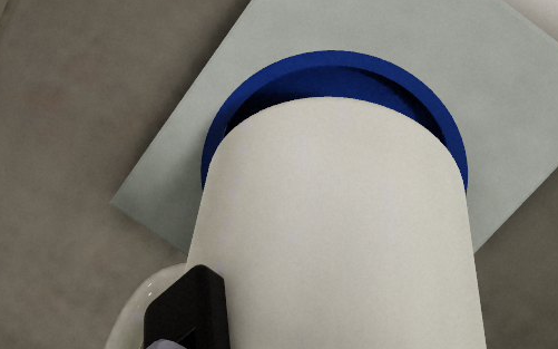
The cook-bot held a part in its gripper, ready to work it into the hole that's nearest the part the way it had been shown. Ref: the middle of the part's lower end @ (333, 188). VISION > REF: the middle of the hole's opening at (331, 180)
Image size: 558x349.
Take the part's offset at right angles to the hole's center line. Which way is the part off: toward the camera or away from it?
Toward the camera, 4.5 mm.
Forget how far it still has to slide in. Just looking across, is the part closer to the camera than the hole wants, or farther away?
closer
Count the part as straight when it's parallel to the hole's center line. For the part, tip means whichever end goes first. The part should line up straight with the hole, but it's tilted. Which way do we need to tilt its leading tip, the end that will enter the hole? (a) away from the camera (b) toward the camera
a
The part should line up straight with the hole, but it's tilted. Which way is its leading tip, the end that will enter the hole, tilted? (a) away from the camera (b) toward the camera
b
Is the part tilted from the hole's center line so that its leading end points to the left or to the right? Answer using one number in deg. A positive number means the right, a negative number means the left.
3
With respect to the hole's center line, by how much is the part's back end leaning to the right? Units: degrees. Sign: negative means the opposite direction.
-3
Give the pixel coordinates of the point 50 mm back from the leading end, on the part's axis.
(322, 314)
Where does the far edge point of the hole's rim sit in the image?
(329, 284)
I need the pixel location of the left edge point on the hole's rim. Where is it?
(214, 177)
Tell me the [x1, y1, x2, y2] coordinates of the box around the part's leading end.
[215, 93, 457, 264]
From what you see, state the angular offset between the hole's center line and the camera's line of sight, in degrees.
23°
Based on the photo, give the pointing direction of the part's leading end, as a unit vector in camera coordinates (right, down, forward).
[0.15, -0.65, 0.75]
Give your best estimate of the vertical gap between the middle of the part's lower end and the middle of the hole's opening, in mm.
17.8 mm
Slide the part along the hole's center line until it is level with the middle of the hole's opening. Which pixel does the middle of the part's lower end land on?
(333, 168)
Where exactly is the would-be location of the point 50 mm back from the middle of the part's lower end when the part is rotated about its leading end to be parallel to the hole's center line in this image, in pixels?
(331, 262)
